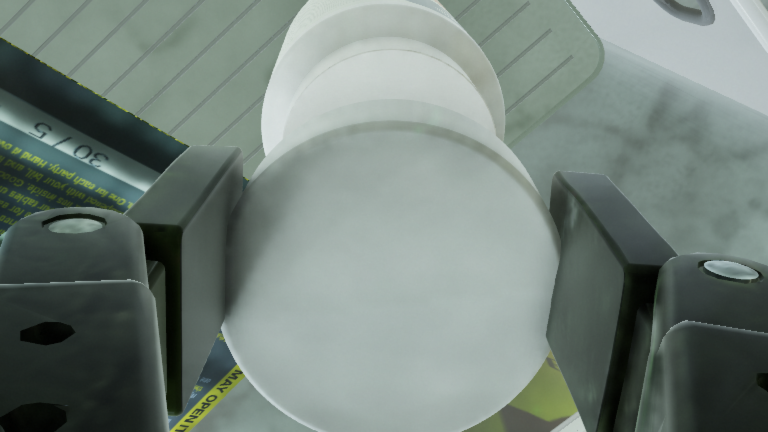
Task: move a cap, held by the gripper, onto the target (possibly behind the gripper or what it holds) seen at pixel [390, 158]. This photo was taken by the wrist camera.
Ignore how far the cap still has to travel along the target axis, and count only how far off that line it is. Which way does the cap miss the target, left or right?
left
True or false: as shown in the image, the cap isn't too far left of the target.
False
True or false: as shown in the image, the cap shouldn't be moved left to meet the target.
True
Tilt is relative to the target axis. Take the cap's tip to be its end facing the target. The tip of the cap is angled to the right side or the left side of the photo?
It is angled to the right side.
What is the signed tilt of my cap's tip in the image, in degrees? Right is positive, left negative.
3°
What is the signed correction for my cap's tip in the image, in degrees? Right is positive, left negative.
-3°
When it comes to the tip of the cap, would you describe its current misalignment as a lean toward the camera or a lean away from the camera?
Away
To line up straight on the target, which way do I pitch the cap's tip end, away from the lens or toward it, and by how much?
Toward the lens, 2°
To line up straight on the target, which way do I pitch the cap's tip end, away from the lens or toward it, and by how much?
Toward the lens, 2°
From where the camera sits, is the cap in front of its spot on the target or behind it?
behind
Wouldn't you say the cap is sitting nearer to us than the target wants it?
No
